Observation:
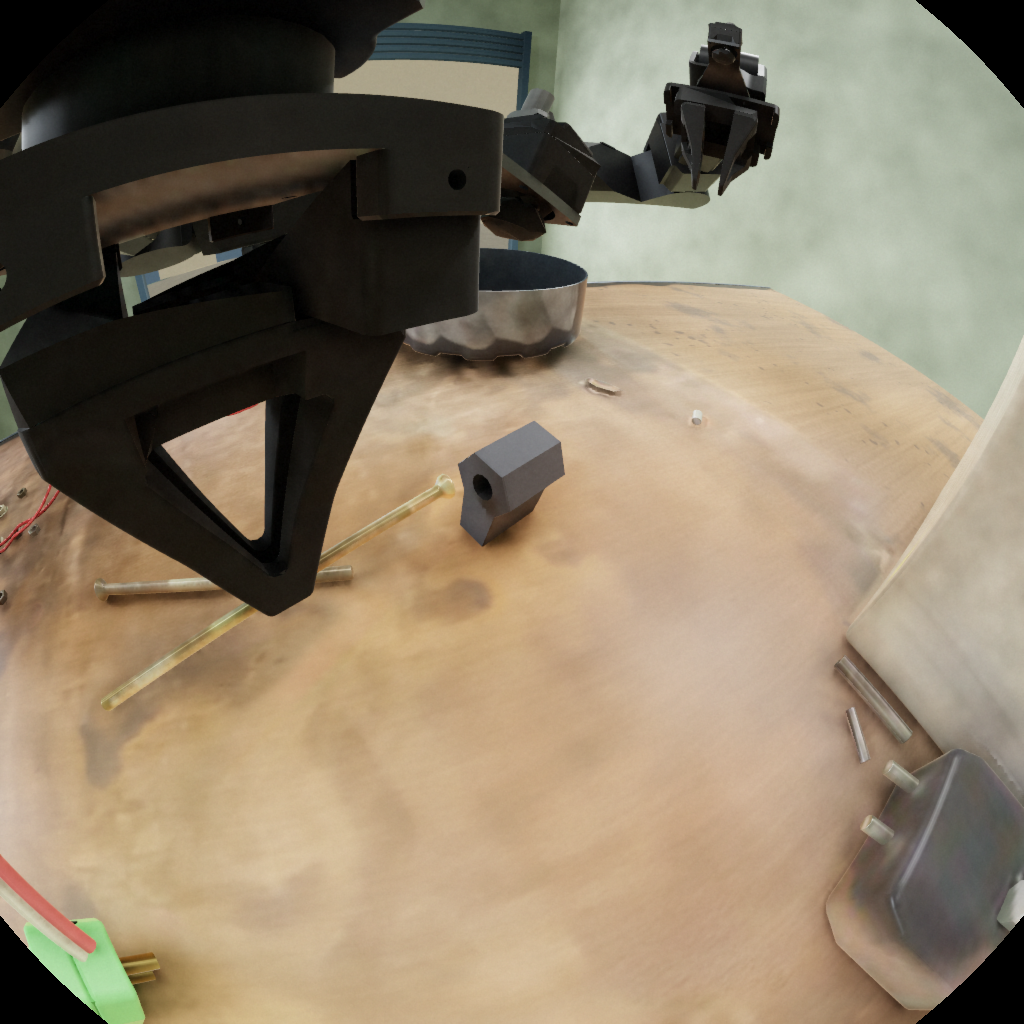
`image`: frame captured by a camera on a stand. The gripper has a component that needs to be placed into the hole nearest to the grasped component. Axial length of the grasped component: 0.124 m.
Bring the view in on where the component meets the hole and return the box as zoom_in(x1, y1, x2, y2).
zoom_in(340, 380, 520, 560)
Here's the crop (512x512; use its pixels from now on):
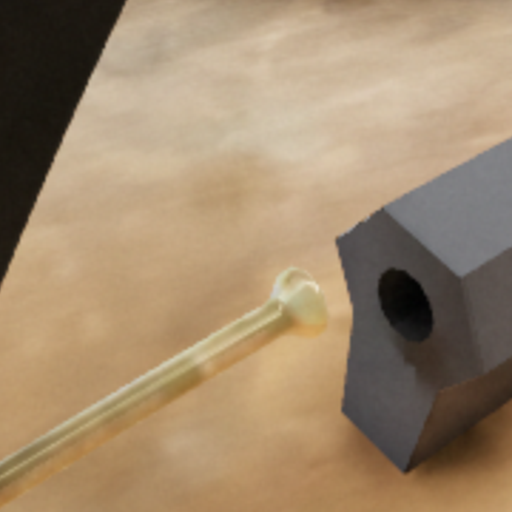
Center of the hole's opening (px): (405, 305)
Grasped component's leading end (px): (309, 299)
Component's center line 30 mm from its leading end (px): (80, 435)
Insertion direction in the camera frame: [0.69, -0.47, 0.55]
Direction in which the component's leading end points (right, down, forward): [0.71, -0.48, 0.51]
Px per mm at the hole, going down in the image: 8.8
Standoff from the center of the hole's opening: 9.4 mm
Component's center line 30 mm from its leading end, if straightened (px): (83, 433)
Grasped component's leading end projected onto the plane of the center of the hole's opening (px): (372, 262)
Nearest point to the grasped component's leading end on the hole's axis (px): (343, 343)

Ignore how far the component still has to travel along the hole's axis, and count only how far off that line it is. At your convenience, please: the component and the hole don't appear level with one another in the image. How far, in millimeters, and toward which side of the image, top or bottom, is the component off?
Toward the top, 6.1 mm

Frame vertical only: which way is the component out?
Toward the top

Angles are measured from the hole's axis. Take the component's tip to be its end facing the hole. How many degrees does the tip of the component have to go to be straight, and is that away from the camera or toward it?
3°, away from the camera

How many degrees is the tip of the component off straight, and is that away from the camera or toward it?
3°, toward the camera
